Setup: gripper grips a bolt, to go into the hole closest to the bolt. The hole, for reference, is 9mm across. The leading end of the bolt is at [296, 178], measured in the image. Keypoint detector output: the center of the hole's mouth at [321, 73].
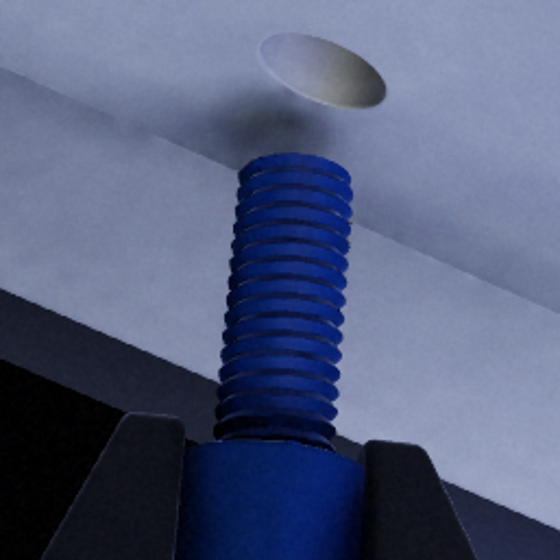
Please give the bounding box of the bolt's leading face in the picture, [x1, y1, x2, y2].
[238, 153, 354, 201]
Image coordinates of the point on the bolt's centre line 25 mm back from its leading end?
[265, 535]
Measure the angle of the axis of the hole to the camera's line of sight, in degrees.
63 deg
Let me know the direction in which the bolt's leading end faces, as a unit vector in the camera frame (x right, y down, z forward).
[0.09, -0.91, 0.39]
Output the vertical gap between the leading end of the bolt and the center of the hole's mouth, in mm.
6.0 mm
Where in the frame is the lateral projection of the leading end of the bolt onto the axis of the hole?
[291, 148]
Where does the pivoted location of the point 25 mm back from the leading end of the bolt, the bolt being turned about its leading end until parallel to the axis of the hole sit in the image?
[161, 512]
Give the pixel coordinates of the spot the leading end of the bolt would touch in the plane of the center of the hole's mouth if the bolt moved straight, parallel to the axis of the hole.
[325, 105]
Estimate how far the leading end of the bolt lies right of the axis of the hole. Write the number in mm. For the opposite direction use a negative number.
1.1
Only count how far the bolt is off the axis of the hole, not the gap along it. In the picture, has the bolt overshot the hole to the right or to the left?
It has overshot to the right.
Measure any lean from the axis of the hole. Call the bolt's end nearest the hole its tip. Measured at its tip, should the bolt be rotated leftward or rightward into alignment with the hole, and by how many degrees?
Rightward, 15°
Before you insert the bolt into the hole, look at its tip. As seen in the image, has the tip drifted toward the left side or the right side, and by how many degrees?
The left side, 15 degrees
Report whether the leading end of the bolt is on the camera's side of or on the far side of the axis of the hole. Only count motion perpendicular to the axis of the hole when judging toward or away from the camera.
far side
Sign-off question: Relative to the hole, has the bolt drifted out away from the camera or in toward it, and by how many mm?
Out away from the camera, 4.4 mm
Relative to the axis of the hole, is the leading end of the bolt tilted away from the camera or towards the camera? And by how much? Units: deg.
away, 3 deg
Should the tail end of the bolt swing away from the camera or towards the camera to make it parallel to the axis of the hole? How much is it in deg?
away, 3 deg
